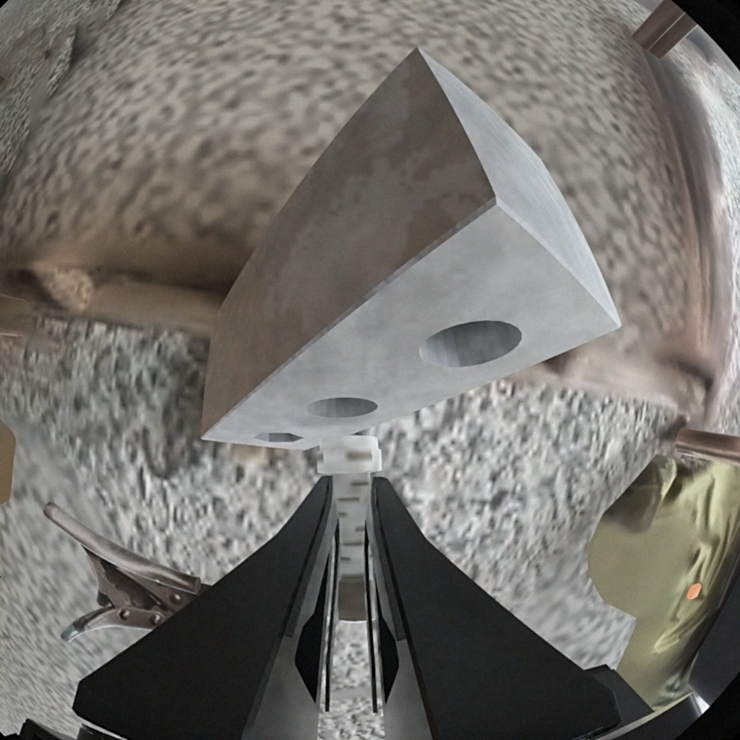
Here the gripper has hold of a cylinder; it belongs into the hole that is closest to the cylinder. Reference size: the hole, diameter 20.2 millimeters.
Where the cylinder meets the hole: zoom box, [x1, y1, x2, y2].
[90, 350, 480, 740]
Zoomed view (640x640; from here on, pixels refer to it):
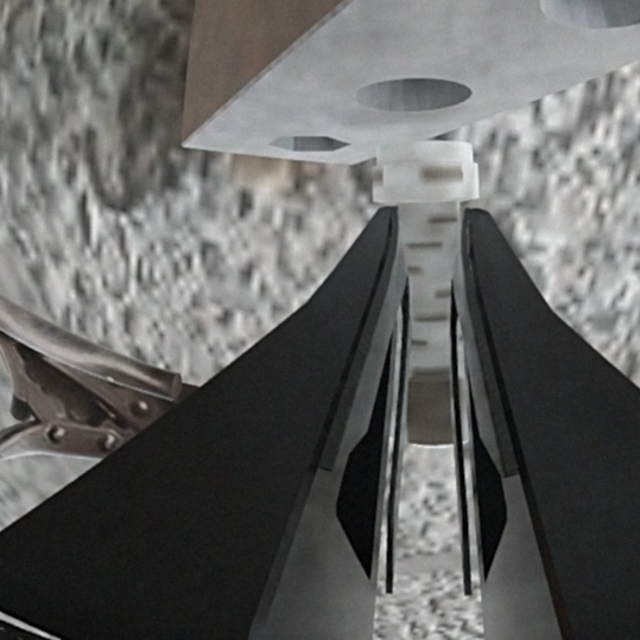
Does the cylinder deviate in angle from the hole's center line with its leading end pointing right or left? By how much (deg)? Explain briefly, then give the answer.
Leading end at [423, 144]
50 mm back along its center line: [436, 416]
If it were straight, that would be at [439, 422]
The difference has a component of 2.3 px left
At about 5.79 px/mm, that's 2.3 / 5.79 = 0.4 mm
Its tail end leans asin(0.4 / 50) = 0° that way
Answer: 0 deg
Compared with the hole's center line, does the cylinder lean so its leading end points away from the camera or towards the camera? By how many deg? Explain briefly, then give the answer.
Leading end at [423, 144]
50 mm back along its center line: [436, 416]
If it were straight, that would be at [439, 422]
The difference has a component of 5.6 px away from the camera
At about 1.43 px/mm, that's 5.6 / 1.43 = 3.9 mm
Its tail end leans asin(3.9 / 50) = 4° that way, so its leading end points towards the camera
Answer: 4 deg towards
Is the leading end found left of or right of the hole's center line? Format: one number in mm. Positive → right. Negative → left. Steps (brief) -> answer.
Leading end at [423, 144], hole at [413, 96]
Gap along the axis ≈ 7.1 mm
Pushed straight in, it lands at [422, 106]
Its miss has a component of 8.8 px right
Scale that way ≈ 5.67 px/mm
Offset = 8.8 / 5.67 = 1.6 mm
Answer: 1.6
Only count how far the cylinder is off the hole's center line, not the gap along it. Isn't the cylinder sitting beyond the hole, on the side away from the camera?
Yes
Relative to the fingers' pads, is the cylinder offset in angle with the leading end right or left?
left
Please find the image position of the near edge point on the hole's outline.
[411, 78]
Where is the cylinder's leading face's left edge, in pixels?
[376, 145]
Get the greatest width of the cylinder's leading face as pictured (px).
95
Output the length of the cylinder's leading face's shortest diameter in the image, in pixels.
12
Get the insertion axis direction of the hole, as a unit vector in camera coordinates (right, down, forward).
[-0.06, -0.92, 0.38]
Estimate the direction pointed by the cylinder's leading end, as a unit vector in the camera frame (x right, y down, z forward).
[-0.05, -0.95, 0.31]
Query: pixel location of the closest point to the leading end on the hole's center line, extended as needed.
[414, 136]
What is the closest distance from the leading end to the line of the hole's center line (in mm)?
6.8
